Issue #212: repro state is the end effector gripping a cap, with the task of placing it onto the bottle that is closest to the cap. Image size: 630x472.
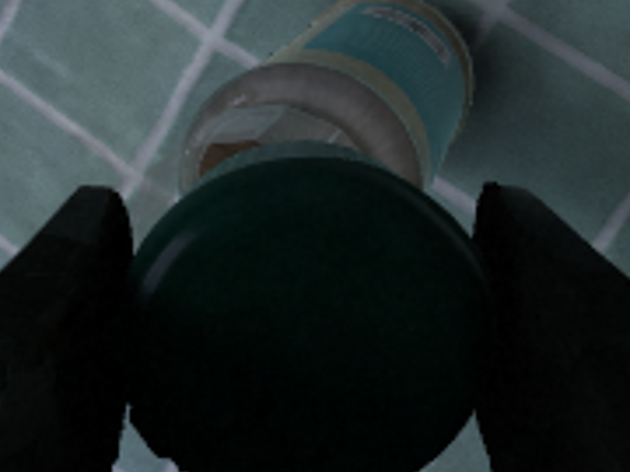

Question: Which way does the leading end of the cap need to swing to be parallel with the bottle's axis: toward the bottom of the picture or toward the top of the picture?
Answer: Up

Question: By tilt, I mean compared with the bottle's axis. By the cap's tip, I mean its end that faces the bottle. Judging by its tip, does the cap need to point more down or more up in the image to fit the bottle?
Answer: up

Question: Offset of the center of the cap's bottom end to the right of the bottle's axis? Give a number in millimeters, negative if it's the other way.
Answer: +9

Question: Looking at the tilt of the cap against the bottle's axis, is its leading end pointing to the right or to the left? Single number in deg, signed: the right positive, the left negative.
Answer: -15

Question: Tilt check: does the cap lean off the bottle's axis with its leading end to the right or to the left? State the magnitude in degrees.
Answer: Left, 15 deg

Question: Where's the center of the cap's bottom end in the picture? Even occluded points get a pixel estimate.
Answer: (300, 280)

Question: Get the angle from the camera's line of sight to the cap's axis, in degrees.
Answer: 18 deg

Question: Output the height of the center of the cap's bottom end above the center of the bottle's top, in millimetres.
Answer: 8 mm

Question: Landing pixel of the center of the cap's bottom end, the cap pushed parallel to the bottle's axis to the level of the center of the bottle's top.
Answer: (318, 253)

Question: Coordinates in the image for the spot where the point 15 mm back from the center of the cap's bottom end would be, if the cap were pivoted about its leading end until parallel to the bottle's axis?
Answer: (261, 337)

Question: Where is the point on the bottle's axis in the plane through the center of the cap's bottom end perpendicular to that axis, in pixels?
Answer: (222, 274)
